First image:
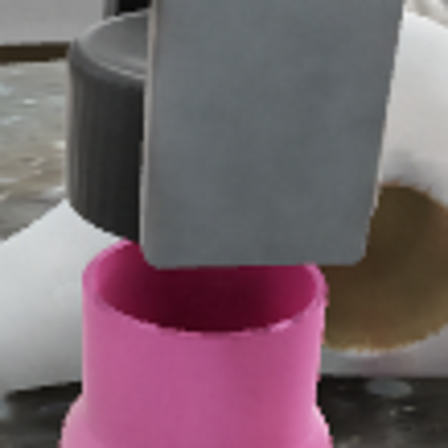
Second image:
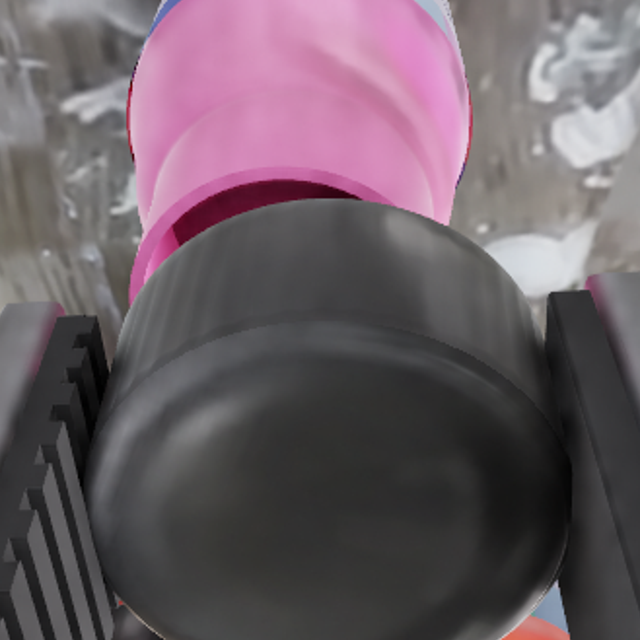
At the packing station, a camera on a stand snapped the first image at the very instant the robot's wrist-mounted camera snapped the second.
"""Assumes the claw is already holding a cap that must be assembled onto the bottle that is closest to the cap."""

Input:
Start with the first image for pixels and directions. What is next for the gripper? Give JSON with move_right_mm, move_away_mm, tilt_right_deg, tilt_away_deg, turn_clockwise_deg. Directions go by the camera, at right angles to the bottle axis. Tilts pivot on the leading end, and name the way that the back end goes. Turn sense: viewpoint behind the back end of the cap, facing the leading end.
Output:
{"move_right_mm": -1.2, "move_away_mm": -4.2, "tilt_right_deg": 0, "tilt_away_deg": 0, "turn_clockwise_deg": 0}
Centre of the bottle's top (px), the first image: [204, 279]
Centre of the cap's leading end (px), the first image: [220, 190]
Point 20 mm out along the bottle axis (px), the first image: [215, 111]
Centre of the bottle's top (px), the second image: [286, 308]
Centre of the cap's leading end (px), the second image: [330, 387]
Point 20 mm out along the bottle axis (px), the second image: [275, 455]
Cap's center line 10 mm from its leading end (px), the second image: [328, 466]
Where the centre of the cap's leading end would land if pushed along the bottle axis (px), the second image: [330, 324]
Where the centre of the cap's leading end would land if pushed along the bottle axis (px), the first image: [216, 263]

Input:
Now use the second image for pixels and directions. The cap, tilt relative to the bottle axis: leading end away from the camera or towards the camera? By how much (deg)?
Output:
0 degrees
